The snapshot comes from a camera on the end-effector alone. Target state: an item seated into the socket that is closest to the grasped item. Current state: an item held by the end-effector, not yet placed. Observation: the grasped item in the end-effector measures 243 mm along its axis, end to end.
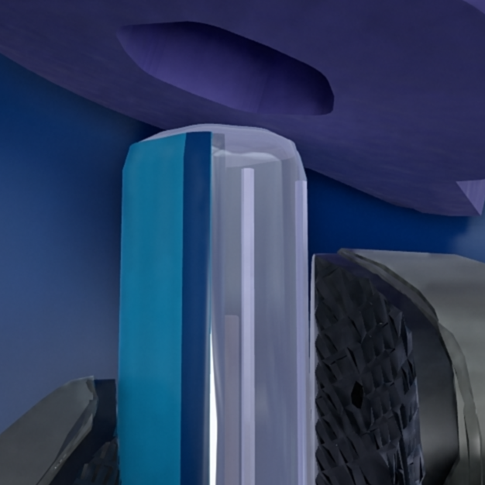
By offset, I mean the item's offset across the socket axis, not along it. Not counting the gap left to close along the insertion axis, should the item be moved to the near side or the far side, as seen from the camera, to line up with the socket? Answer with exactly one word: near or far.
near
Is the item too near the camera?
No
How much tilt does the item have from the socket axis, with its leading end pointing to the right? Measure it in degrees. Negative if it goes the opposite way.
-16.1
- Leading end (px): (216, 135)
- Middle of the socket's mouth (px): (226, 73)
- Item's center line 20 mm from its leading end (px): (216, 298)
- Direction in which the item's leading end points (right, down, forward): [0.01, -0.99, 0.16]
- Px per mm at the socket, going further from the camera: 2.9
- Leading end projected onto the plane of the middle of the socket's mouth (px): (224, 111)
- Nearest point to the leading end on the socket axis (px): (217, 101)
